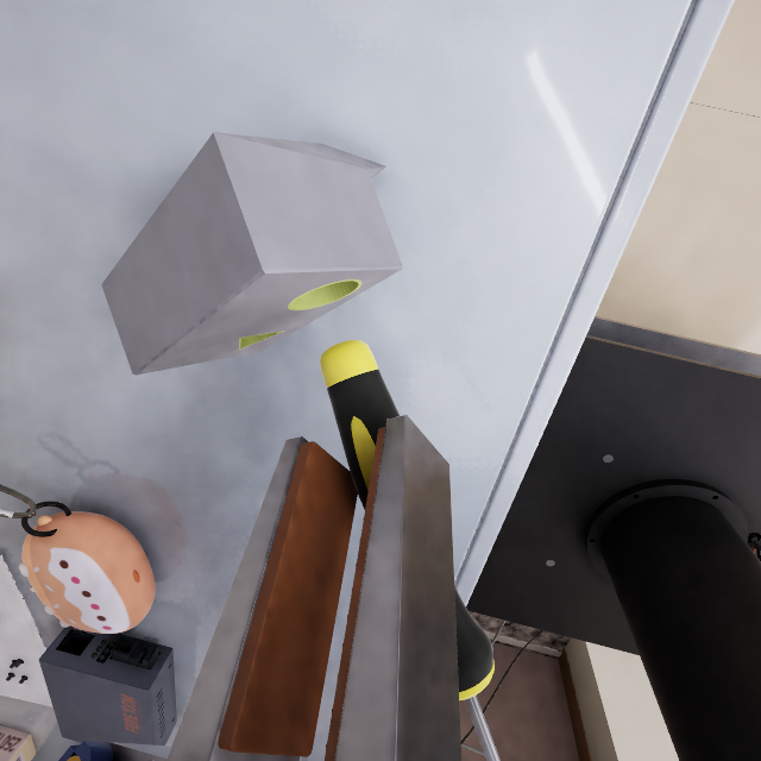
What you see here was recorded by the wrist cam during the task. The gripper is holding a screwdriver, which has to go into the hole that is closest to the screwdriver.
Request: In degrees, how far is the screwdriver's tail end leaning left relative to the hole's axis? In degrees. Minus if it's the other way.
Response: 0
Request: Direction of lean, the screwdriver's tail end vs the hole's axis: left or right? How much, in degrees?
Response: 0 deg
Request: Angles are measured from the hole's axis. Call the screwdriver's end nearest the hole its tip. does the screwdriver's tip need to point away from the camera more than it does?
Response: no
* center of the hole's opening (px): (325, 295)
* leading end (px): (340, 344)
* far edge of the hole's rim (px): (327, 303)
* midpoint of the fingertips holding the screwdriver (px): (365, 464)
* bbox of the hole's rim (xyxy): [291, 281, 358, 309]
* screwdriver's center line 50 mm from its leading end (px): (411, 538)
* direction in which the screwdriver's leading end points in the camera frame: [-0.35, -0.93, 0.07]
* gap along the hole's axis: 13 mm
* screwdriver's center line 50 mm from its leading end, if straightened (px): (409, 536)
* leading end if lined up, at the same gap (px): (342, 343)
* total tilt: 3 deg
